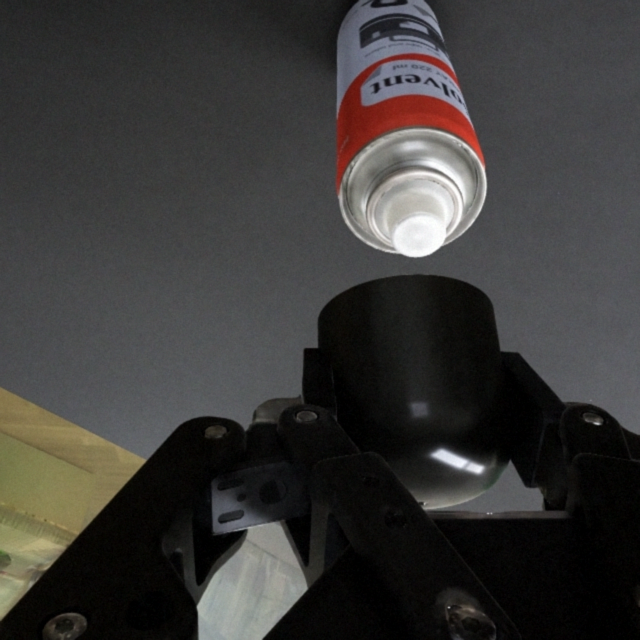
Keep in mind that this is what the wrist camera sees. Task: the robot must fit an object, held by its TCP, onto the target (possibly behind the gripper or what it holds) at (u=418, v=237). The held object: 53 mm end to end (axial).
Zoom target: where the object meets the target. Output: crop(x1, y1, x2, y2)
crop(210, 140, 580, 510)
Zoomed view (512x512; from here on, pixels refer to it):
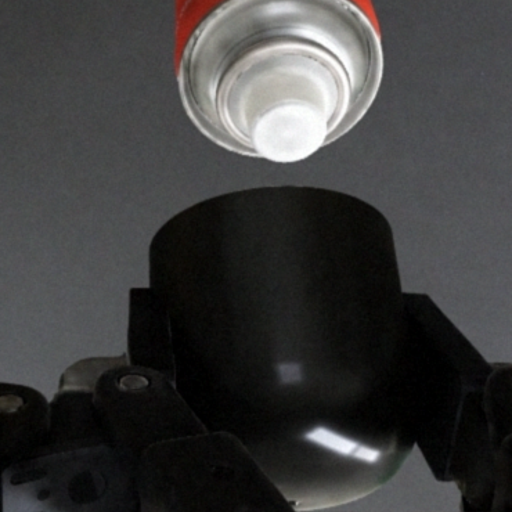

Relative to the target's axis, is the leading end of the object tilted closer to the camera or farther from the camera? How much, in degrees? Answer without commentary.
Closer, 15°

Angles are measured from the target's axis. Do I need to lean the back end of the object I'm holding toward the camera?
Yes.

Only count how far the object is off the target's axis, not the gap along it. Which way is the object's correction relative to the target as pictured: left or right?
Right

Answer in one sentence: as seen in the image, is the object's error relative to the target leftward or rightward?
Its error is leftward.

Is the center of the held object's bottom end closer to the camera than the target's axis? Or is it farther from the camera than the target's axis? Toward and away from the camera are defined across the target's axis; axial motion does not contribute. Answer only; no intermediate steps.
Farther
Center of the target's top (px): [288, 134]
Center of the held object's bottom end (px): [268, 251]
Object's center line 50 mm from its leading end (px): [289, 486]
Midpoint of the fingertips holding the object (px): [270, 325]
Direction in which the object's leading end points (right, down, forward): [-0.01, -0.87, 0.49]
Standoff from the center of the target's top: 26.2 mm
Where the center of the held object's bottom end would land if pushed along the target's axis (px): [260, 173]
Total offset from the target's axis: 13.0 mm
